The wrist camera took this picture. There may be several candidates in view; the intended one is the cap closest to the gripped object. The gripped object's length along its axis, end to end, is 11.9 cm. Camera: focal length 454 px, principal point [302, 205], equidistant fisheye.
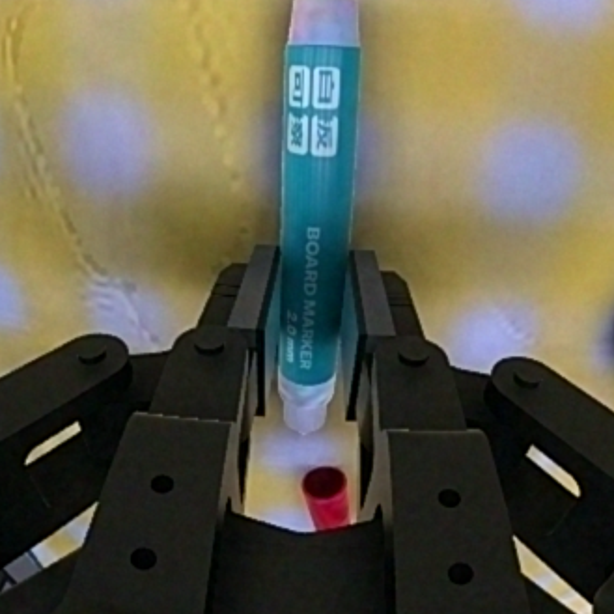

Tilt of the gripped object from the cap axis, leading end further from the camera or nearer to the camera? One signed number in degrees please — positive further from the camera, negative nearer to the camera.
2

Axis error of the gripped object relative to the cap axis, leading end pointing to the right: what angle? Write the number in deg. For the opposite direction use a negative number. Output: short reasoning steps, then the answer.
Leading end at [303, 432]
50 mm back along its center line: [311, 297]
If it were straight, that would be at [273, 298]
The difference has a component of 36.9 px to the right
At about 4.06 px/mm, that's 36.9 / 4.06 = 9.1 mm
Its tail end leans asin(9.1 / 50) = 10° that way, so its leading end points to the left
Final answer: -10

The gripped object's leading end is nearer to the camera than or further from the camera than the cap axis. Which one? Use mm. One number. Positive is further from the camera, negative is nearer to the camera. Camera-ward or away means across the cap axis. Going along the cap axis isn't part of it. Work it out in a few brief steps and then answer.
Leading end at [303, 432], cap at [323, 482]
Gap along the axis ≈ 31.6 mm
Pushed straight in, it lands at [316, 488]
Its miss has a component of 4.7 px nearer to the camera
Scale that way ≈ 2.18 px/mm
Offset = 4.7 / 2.18 = 2.2 mm
Final answer: -2.2
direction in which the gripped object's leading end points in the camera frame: [-0.04, 0.94, 0.34]
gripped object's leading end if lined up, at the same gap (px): [311, 426]
